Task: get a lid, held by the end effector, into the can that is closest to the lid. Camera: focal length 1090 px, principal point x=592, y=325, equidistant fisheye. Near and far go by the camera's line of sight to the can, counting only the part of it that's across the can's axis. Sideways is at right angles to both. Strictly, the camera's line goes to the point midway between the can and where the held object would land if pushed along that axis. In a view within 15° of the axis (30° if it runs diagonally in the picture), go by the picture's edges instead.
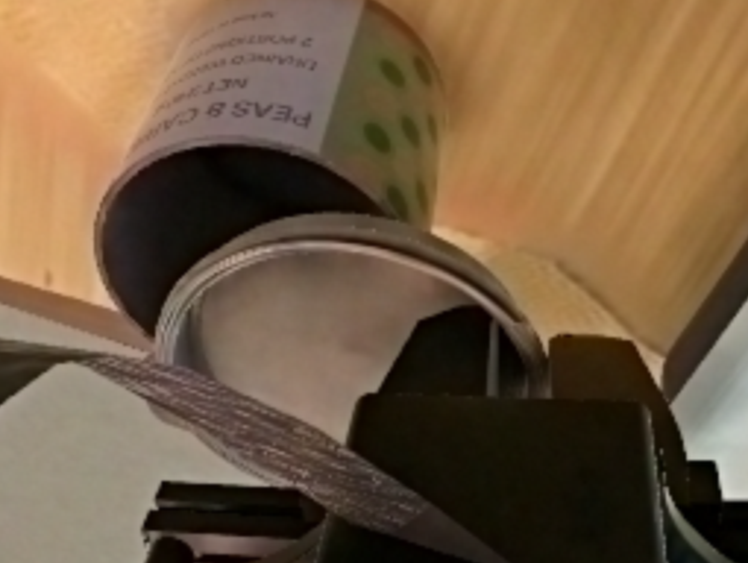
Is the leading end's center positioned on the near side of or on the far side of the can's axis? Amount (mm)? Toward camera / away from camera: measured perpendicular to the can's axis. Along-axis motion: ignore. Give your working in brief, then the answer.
Leading end at x=356, y=348, can at x=254, y=276
Gap along the axis ≈ 19.7 mm
Pushed straight in, it lands at x=370, y=268
Its miss has a component of 35.2 px to the near side
Scale that way ≈ 3.95 px/mm
Offset = 35.2 / 3.95 = 8.9 mm
Answer: 8.9 mm to the near side
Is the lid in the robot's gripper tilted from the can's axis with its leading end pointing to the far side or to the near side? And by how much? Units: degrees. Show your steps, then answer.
Leading end at x=356, y=348
10 mm back along its center line: x=347, y=393
If it were straight, that would be at x=348, y=393
The difference has a component of 0.5 px to the near side
At about 4.01 px/mm, that's 0.5 / 4.01 = 0.1 mm
Its back end leans asin(0.1 / 10) = 1° that way, so its leading end points to the far side
Answer: 1° to the far side
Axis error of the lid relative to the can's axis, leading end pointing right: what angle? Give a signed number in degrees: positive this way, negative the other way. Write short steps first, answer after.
Leading end at x=356, y=348
10 mm back along its center line: x=347, y=393
If it were straight, that would be at x=348, y=393
The difference has a component of 0.5 px left
At about 6.2 px/mm, that's 0.5 / 6.2 = 0.1 mm
Its back end leans asin(0.1 / 10) = 1° that way, so its leading end points right
Answer: 1
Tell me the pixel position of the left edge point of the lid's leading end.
x=186, y=307
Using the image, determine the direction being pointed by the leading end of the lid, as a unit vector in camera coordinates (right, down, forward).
[-0.02, -0.70, 0.71]
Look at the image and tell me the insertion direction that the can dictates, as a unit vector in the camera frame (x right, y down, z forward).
[-0.02, -0.71, 0.70]
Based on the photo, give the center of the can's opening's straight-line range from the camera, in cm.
20.3 cm
